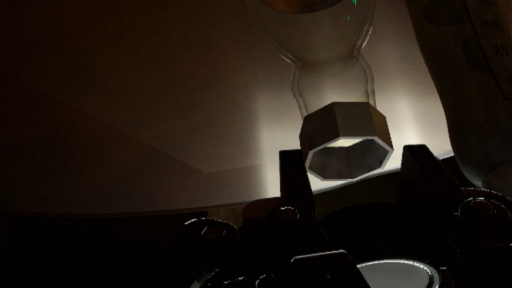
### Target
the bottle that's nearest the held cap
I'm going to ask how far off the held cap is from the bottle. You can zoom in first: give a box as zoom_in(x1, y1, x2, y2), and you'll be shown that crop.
zoom_in(170, 8, 450, 288)
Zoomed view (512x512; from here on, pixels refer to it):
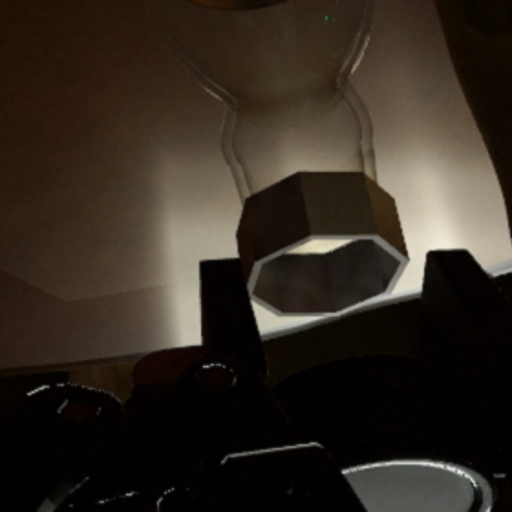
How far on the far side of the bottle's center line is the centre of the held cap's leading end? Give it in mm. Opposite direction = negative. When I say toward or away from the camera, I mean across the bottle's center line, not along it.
-7
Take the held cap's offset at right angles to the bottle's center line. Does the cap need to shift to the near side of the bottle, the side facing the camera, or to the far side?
far
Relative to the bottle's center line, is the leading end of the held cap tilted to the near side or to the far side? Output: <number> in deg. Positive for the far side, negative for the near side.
8
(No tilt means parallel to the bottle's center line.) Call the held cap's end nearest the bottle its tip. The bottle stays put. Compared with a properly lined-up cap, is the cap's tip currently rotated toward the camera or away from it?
The tip is rotated 8° away from the camera.
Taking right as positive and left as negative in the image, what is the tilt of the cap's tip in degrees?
-2°
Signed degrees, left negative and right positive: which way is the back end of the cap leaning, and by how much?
+2°
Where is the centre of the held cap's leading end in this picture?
(353,415)
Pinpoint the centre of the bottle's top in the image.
(325,278)
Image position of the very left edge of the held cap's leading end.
(243,435)
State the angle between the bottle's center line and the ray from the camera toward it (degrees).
60
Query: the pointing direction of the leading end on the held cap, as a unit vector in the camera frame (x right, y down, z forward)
[-0.06, -0.75, 0.66]
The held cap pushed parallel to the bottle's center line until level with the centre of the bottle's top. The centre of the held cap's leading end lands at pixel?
(323,257)
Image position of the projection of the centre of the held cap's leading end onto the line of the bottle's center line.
(355,432)
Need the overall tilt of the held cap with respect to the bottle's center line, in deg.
8
